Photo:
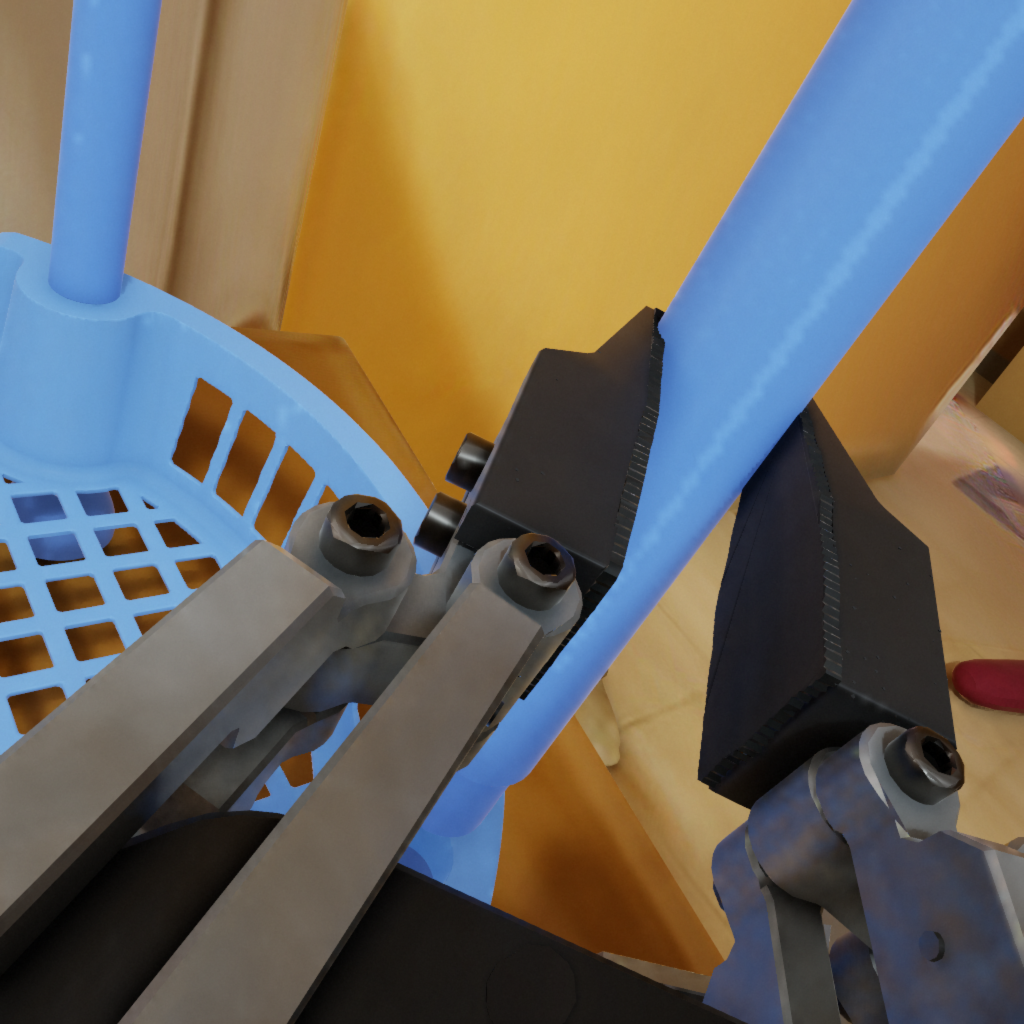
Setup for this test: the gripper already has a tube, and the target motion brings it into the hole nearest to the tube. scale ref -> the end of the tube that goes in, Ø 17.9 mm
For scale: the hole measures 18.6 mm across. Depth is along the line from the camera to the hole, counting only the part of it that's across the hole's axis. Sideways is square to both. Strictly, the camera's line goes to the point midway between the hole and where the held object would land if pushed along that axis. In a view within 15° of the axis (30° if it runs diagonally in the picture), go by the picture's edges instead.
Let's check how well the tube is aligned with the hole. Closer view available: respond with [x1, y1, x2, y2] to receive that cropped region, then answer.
[260, 670, 520, 930]
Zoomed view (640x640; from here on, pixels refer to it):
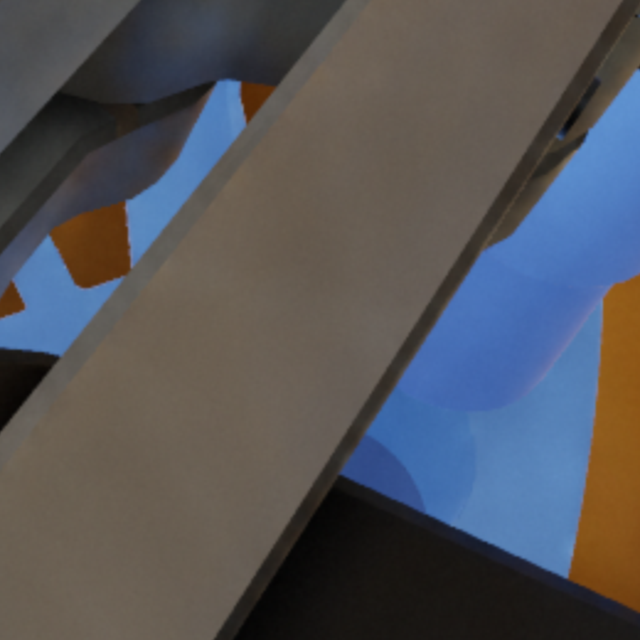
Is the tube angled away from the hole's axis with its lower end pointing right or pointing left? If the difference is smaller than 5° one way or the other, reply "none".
none
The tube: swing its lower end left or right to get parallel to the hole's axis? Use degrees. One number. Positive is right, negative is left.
3.1
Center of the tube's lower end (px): (445, 310)
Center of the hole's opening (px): (365, 443)
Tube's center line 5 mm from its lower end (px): (469, 274)
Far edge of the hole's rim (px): (413, 358)
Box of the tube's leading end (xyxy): [334, 209, 552, 419]
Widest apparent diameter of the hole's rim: 232 px
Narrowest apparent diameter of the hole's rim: 200 px
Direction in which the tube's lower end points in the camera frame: [-0.41, 0.72, 0.56]
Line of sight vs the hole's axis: 35.3°
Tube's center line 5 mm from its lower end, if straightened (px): (466, 272)
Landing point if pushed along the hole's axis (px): (372, 441)
